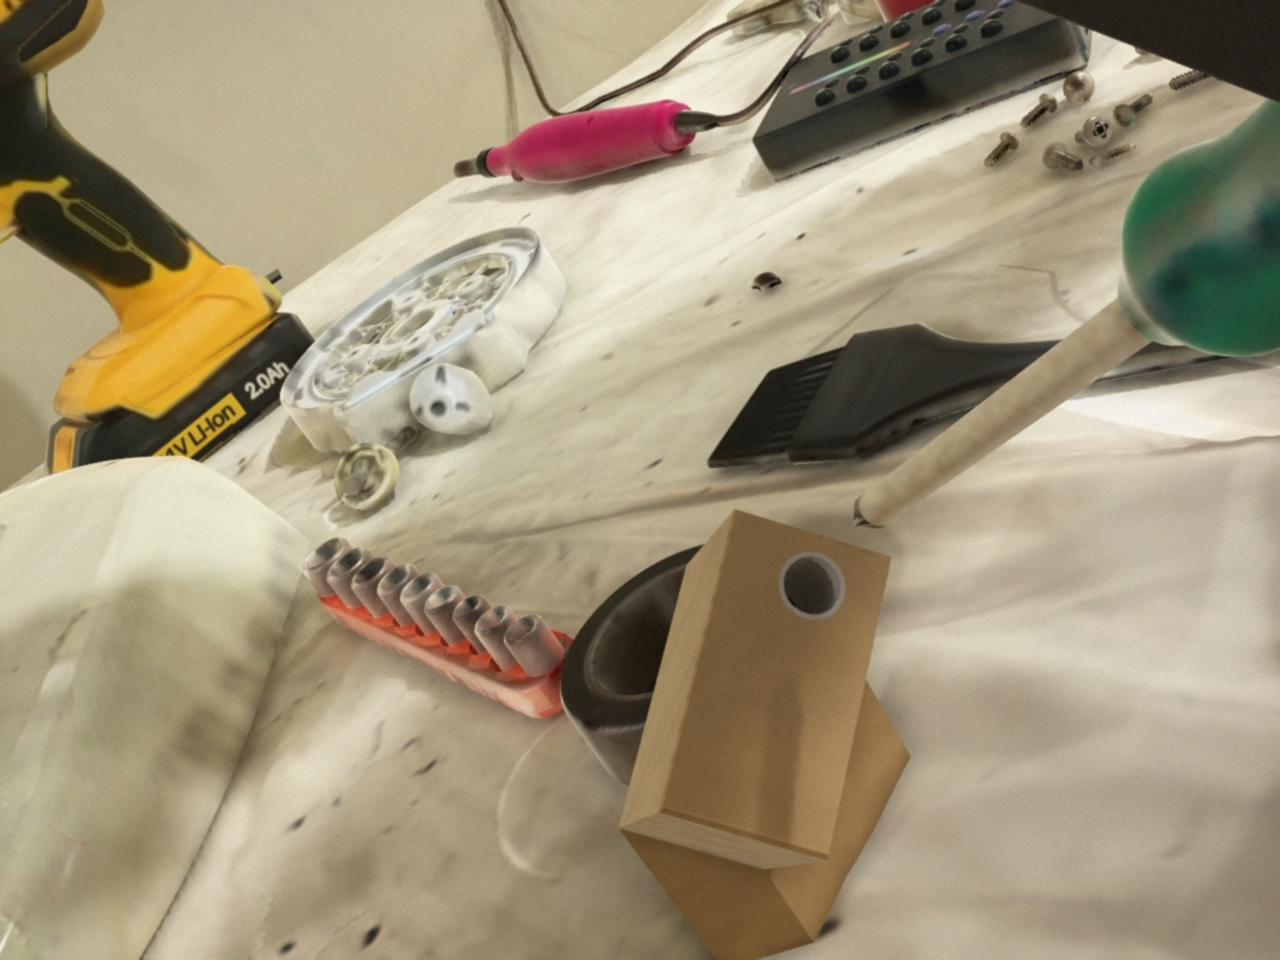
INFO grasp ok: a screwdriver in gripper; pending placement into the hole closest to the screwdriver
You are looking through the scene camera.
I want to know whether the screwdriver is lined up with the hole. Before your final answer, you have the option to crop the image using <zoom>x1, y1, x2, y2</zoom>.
<zoom>730, 390, 980, 640</zoom>
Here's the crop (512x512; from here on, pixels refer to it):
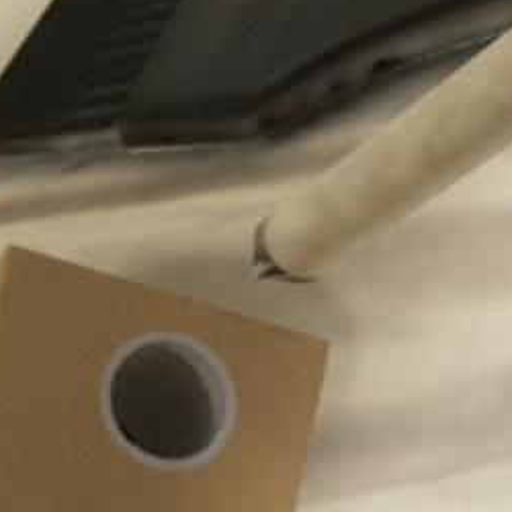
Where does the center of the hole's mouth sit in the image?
[168, 400]
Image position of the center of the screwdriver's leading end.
[261, 269]
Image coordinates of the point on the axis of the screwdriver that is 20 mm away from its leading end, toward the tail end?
[386, 179]
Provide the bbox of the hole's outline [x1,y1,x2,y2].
[109, 341, 226, 459]
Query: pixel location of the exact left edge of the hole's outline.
[109, 398]
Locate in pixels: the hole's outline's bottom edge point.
[170, 460]
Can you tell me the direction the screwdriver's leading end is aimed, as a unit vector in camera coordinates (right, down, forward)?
[-0.21, 0.28, 0.94]
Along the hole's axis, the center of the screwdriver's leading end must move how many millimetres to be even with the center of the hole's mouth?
22.7 mm
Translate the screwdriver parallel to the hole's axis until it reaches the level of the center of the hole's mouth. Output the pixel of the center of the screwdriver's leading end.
[162, 352]
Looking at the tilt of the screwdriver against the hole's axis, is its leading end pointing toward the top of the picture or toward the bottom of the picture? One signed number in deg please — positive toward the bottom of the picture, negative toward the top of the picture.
0
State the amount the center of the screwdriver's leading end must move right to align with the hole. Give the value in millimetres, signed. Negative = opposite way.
0.3
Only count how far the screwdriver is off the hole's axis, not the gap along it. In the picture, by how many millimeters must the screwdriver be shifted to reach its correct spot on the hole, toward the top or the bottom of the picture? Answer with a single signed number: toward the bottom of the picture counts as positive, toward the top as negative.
+3.4 mm
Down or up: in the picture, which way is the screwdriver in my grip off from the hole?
up
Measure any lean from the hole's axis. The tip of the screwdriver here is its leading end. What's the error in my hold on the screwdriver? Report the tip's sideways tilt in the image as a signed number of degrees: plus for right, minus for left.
-3°
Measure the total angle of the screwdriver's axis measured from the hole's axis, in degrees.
3
